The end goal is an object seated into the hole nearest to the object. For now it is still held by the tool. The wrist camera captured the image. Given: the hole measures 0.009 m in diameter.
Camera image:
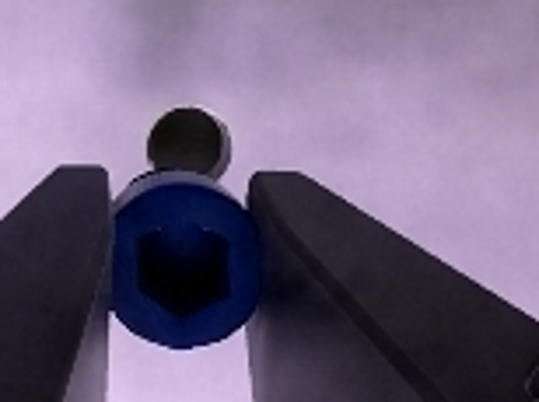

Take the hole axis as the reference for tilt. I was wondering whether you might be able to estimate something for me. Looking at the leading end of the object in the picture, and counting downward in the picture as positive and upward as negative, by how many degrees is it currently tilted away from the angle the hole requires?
-3.3°

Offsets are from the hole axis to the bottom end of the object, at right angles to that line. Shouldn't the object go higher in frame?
Yes

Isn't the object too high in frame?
No

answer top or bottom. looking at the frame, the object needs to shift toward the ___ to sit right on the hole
top

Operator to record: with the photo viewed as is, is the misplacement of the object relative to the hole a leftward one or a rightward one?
Leftward

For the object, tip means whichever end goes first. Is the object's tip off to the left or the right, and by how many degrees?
The left, 1.9°
